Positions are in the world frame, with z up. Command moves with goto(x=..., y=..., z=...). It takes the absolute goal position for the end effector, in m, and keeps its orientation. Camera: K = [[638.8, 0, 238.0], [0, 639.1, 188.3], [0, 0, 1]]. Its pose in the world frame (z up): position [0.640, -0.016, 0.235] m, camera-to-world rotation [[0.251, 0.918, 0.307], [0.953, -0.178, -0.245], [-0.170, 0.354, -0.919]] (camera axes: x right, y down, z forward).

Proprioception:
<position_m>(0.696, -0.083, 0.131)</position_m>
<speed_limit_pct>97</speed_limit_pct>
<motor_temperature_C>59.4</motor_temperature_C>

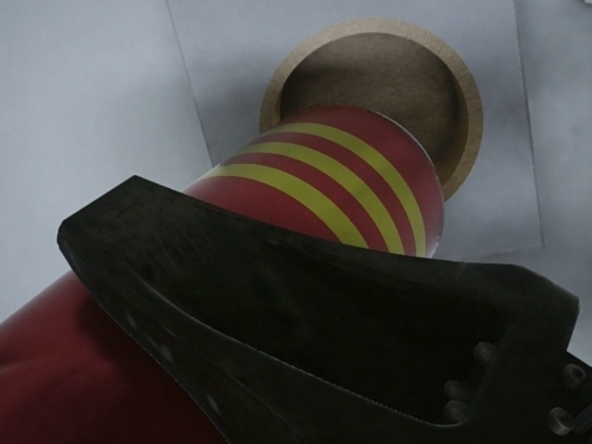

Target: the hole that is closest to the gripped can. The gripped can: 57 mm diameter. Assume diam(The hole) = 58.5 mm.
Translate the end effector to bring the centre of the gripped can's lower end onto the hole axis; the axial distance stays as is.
goto(x=0.684, y=-0.078, z=0.131)
